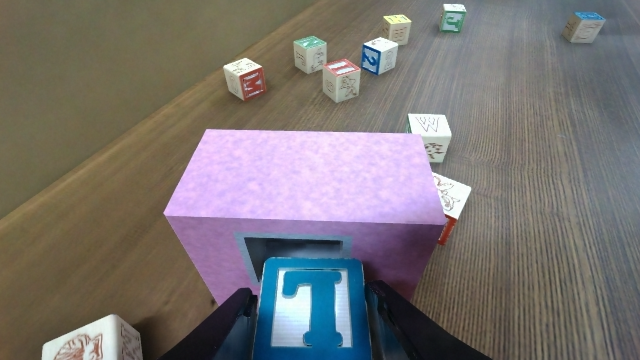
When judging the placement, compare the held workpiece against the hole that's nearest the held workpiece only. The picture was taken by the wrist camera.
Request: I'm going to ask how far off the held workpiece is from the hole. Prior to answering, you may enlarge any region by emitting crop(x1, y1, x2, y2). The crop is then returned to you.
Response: crop(220, 120, 460, 360)
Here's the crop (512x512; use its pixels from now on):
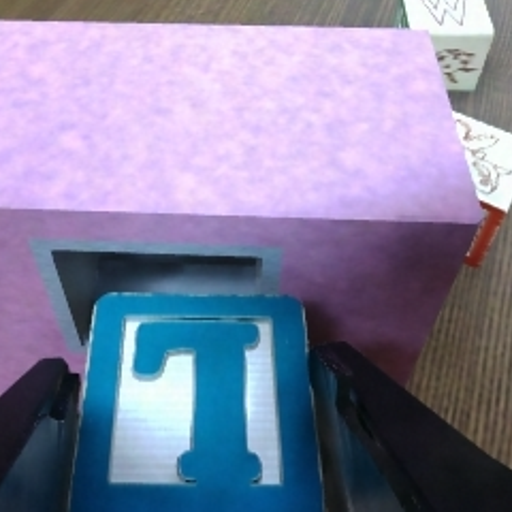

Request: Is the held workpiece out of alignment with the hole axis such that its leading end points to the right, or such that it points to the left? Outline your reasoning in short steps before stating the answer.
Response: Leading end at [198, 339]
20 mm back along its center line: [196, 472]
If it were straight, that would be at [189, 472]
The difference has a component of 7.6 px to the right
At about 7.07 px/mm, that's 7.6 / 7.07 = 1.1 mm
Its rear end leans asin(1.1 / 20) = 3° that way, so its leading end points to the left
=> left

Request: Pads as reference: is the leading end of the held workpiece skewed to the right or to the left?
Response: right

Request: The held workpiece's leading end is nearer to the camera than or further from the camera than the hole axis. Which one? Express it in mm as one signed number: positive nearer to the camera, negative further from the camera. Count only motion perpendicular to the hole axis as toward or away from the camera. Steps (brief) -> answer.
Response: Leading end at [198, 339], hole at [162, 306]
Gap along the axis ≈ 3.6 mm
Pushed straight in, it lands at [199, 319]
Its miss has a component of 9.3 px further from the camera
Scale that way ≈ 3.02 px/mm
Offset = 9.3 / 3.02 = 3.1 mm
=> -3.1

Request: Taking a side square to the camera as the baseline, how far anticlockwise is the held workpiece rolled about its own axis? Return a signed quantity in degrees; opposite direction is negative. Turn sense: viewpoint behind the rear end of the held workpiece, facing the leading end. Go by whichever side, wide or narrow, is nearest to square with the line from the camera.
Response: 0

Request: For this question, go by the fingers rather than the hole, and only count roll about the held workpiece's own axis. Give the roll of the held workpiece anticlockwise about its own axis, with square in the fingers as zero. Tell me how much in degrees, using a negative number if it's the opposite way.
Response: -2

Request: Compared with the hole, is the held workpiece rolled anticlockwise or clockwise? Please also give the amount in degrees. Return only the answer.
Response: 2° clockwise

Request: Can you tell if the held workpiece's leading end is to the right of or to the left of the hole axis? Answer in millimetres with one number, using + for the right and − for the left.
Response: 6.3

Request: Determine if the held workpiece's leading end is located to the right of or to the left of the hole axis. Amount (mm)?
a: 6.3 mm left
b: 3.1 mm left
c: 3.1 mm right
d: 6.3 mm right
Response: d

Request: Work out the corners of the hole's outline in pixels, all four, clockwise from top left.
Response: [49, 249], [262, 257], [255, 353], [81, 346]

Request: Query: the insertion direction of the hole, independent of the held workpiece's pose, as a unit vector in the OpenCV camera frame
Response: [0.05, -0.71, 0.70]

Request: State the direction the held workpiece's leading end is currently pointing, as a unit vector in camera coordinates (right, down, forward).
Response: [0.00, -0.72, 0.69]
